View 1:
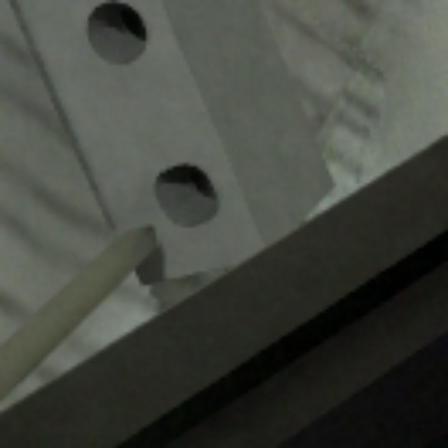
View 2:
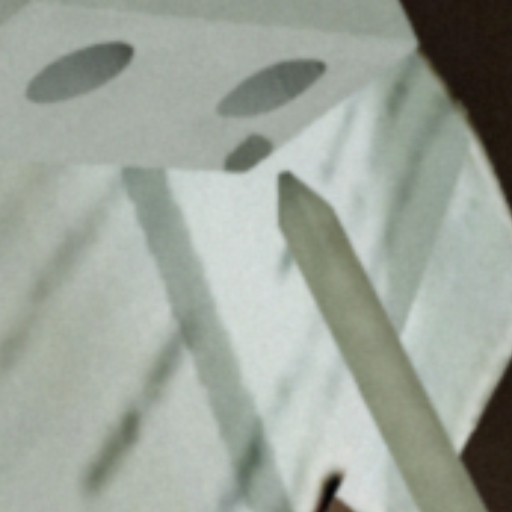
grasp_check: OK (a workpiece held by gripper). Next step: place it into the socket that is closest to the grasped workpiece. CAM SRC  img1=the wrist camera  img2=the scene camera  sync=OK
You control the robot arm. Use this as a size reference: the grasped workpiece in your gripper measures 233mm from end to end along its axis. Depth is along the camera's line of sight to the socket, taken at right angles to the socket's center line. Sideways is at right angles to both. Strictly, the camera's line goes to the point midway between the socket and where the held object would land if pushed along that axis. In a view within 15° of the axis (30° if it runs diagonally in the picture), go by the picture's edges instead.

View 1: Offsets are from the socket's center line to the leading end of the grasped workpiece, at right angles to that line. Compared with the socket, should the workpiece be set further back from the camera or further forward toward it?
Further forward

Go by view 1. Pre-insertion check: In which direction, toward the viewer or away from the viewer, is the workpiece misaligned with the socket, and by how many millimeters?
Away from the viewer, 4.3 mm

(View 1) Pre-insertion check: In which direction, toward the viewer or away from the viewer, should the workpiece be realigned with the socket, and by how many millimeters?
Toward the viewer, 4.3 mm
